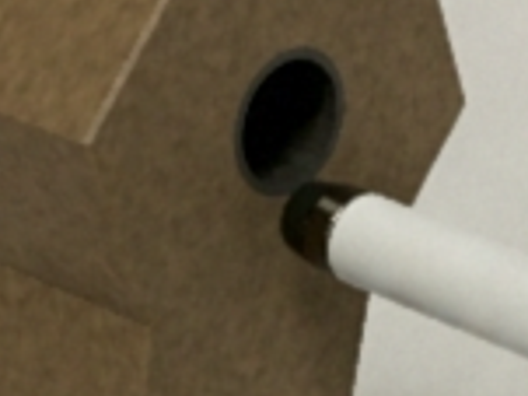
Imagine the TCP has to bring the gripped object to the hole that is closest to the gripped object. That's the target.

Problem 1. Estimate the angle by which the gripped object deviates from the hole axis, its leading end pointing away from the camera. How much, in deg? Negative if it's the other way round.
0.5
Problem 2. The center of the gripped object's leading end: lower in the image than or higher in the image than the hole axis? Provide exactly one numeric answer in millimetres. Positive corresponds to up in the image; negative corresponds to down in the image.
-7.7
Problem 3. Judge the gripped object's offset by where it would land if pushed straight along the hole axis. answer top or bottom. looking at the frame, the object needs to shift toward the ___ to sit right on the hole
top
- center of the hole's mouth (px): (290, 122)
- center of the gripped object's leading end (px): (293, 210)
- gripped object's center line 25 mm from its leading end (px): (486, 290)
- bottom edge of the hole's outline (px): (266, 184)
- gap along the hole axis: 3.4 mm
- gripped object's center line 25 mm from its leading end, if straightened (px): (490, 285)
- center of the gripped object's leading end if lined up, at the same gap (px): (315, 131)
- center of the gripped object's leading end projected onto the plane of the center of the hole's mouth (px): (268, 200)
